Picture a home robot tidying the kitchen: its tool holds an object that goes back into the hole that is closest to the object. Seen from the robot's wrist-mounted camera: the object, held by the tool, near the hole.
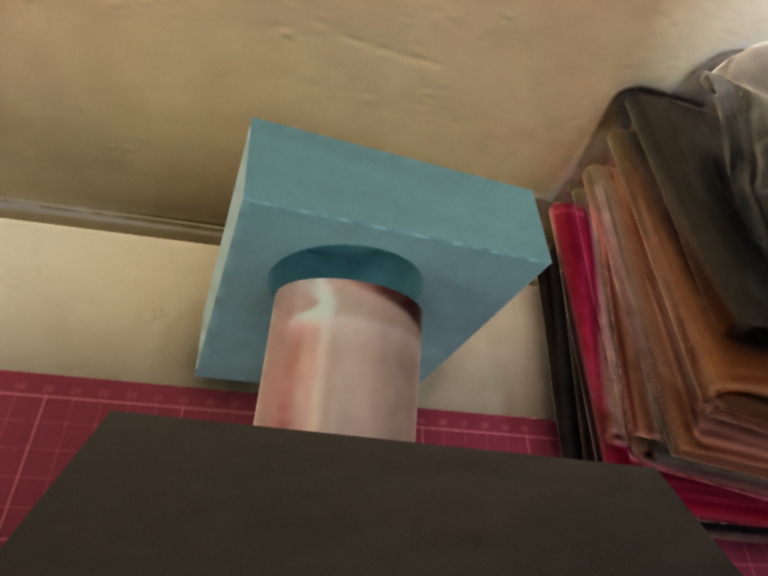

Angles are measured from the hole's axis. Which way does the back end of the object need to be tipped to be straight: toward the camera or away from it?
The back end needs to be tipped toward the camera.
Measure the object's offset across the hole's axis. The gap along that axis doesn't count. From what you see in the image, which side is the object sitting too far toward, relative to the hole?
The right
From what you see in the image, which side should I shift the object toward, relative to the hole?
The left
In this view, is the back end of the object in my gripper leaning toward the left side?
Yes
